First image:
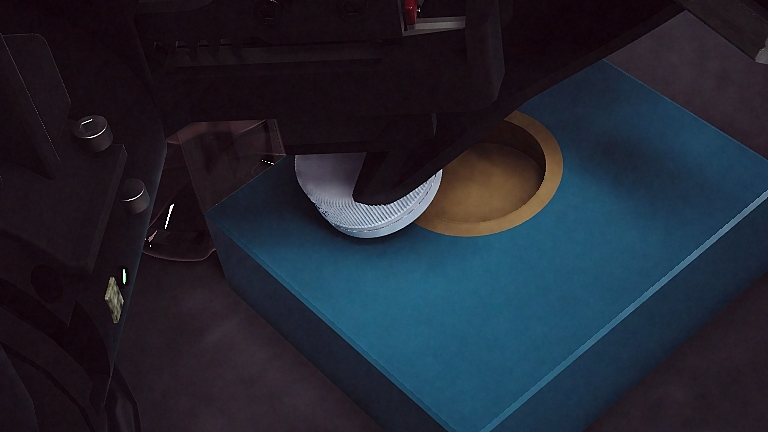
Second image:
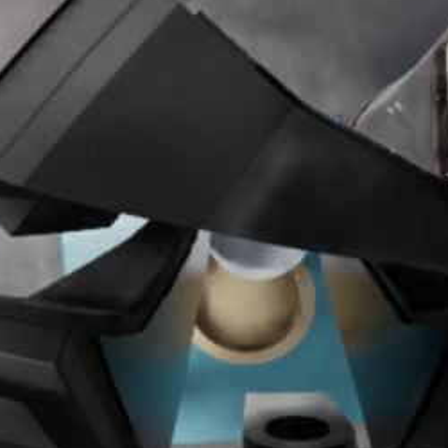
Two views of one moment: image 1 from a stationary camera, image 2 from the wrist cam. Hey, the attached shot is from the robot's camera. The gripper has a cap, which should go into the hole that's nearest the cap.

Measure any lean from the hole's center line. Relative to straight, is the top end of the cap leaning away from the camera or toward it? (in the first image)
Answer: It leans 7 degrees toward the camera.
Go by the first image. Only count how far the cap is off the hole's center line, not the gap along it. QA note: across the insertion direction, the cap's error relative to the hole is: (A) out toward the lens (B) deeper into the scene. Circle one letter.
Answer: A
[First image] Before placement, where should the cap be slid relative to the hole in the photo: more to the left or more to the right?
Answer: It should be slid more to the right.
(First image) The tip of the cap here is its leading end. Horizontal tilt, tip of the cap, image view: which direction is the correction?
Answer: Left
